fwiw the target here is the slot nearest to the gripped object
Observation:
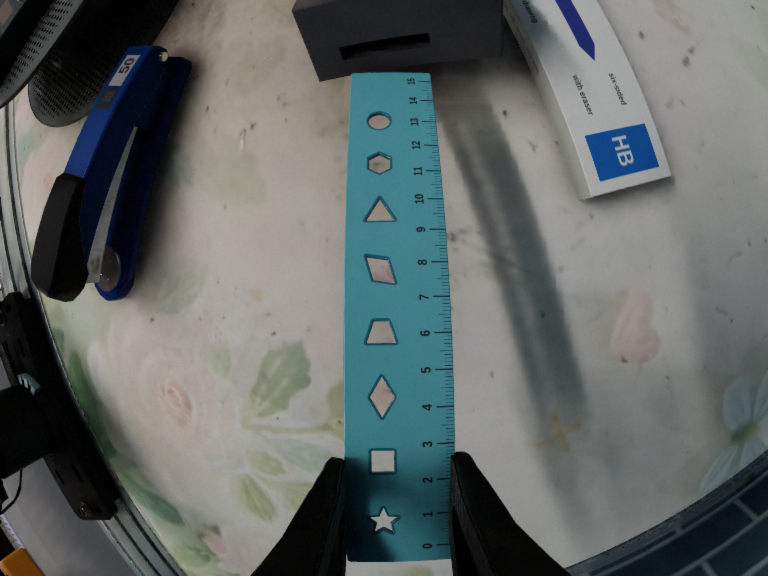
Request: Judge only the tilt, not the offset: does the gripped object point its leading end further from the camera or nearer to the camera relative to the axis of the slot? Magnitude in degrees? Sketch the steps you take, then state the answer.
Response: If it were straight, the gripped object would be seen about 33° from end-on
It's seen about 43° from end-on
Its rear end leans 43 - 33 = 10° further from the camera, so its leading end points nearer to the camera
Answer: 10 degrees nearer
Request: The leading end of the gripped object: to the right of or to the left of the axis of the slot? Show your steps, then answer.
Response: Leading end at (390, 73), slot at (384, 46)
Gap along the axis ≈ 7.8 mm
Pushed straight in, it lands at (390, 63)
Its miss has a component of 4.6 px to the right
Scale that way ≈ 2.64 px/mm
Offset = 4.6 / 2.64 = 1.7 mm
Answer: right
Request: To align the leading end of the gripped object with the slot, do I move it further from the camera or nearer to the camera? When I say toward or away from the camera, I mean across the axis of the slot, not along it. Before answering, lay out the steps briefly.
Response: Leading end at (390, 73), slot at (384, 46)
Gap along the axis ≈ 7.8 mm
Pushed straight in, it lands at (390, 63)
Its miss has a component of 17.5 px further from the camera
Scale that way ≈ 2.14 px/mm
Offset = 17.5 / 2.14 = 8.2 mm
Answer: nearer
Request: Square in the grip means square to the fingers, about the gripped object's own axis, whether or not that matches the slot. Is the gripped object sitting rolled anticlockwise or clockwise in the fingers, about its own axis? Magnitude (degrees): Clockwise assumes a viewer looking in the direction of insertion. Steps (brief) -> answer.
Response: Across its leading end, its midline runs from (351, 74) to (430, 74)
Square in the fingers, that would run from (351, 74) to (430, 73)
So it's rolled about 1° clockwise
Answer: 1 degree clockwise
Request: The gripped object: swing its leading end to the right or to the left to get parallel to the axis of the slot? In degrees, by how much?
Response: 1 degree left
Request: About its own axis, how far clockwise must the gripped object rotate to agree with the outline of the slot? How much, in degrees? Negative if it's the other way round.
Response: -11
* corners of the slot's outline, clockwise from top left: (338, 47), (429, 32), (431, 46), (342, 60)
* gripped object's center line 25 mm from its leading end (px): (392, 123)
